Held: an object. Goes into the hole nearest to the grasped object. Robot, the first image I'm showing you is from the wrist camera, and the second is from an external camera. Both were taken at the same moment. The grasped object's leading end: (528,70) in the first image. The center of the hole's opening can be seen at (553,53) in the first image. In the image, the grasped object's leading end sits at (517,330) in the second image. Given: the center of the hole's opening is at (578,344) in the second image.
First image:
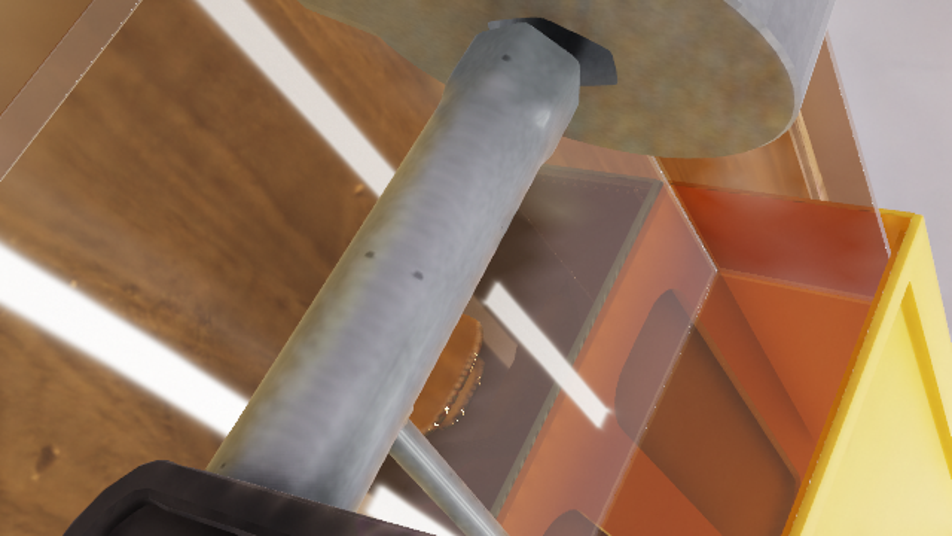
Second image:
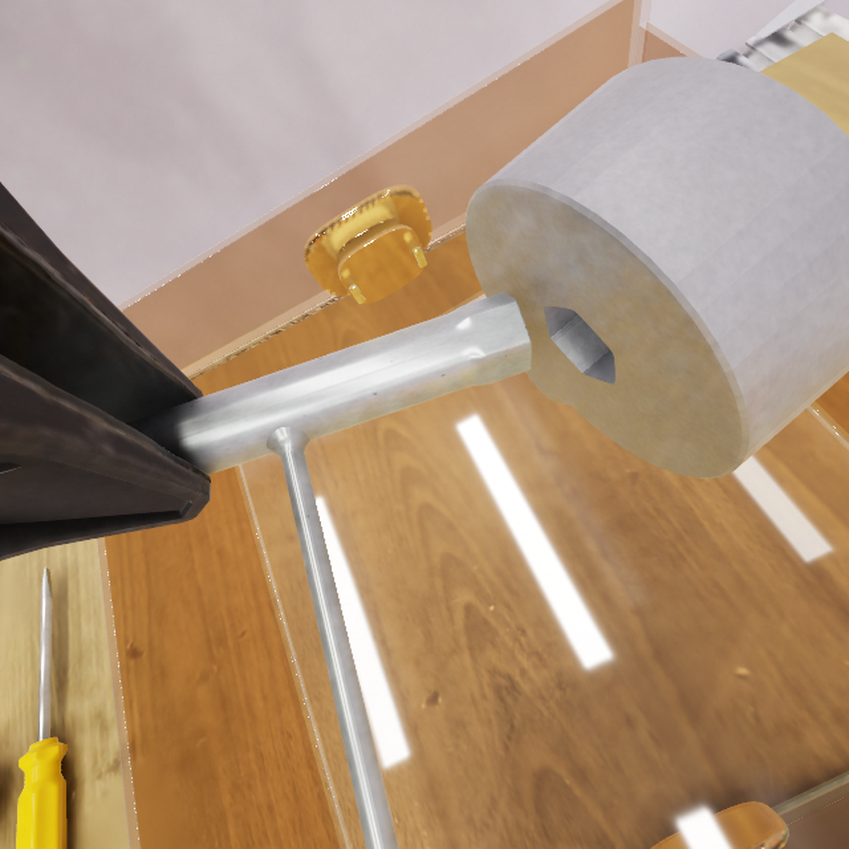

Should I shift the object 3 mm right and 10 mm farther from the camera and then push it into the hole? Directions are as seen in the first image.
No. Tilt the object's rear end 7° right and 21° farther from the camera, pivoting on its leading end. Then make that move, and slide it straight in.
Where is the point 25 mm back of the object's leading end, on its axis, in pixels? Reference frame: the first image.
(448,206)
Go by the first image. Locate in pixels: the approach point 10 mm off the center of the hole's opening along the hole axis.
(530,114)
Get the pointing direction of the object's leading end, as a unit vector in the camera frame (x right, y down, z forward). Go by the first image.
[0.42, -0.77, 0.48]
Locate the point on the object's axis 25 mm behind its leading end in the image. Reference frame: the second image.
(400,370)
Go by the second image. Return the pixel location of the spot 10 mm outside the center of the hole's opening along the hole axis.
(541,376)
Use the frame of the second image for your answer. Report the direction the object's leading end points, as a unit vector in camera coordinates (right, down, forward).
[0.95, -0.32, 0.00]
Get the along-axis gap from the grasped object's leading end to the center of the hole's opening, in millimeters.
8
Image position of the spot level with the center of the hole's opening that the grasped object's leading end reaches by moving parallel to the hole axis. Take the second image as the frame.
(546,306)
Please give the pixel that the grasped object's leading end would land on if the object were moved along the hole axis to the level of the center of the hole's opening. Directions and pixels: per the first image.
(547,20)
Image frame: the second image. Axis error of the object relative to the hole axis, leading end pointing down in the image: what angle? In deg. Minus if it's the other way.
22
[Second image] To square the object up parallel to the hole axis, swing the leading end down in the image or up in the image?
up
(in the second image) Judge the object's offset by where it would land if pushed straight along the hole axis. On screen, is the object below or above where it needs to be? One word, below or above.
above
